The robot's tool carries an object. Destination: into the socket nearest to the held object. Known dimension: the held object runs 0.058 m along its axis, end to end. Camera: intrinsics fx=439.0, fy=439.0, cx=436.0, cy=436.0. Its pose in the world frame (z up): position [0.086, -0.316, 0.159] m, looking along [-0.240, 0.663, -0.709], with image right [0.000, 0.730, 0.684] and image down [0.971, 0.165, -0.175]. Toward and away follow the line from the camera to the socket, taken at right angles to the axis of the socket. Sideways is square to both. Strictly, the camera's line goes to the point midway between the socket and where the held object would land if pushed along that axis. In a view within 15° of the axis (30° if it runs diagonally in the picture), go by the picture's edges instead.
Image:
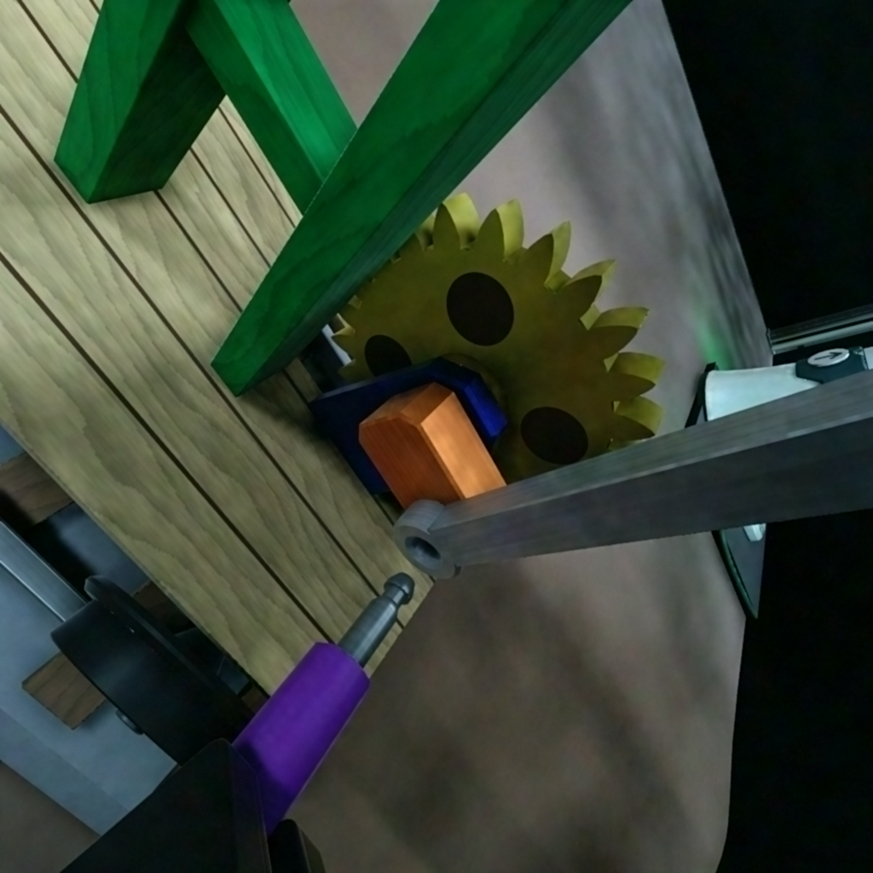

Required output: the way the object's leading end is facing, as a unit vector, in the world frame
[-0.65, 0.76, -0.10]
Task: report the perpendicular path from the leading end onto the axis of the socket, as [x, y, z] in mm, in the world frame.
[-4.0, -4.1, 8.1]
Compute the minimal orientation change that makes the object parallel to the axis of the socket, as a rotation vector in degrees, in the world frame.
[5, 5, 4]
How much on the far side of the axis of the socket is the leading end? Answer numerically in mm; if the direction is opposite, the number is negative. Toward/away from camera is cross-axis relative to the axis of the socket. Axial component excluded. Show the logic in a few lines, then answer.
Leading end at (406, 579), socket at (423, 552)
Gap along the axis ≈ 1.9 mm
Pushed straight in, it lands at (412, 572)
Its miss has a component of 22.8 px away from the camera
Scale that way ≈ 2.3 px/mm
Offset = 22.8 / 2.3 = 9.9 mm
So: 9.9
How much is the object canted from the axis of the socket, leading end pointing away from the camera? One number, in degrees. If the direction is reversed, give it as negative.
7
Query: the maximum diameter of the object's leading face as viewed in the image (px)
27 px
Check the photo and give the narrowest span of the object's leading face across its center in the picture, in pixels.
14 px
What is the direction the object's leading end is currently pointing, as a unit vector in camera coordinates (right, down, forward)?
[0.49, -0.49, 0.73]
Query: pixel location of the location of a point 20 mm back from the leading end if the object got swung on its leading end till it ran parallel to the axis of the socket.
(338, 670)
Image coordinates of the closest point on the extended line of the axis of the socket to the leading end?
(417, 560)
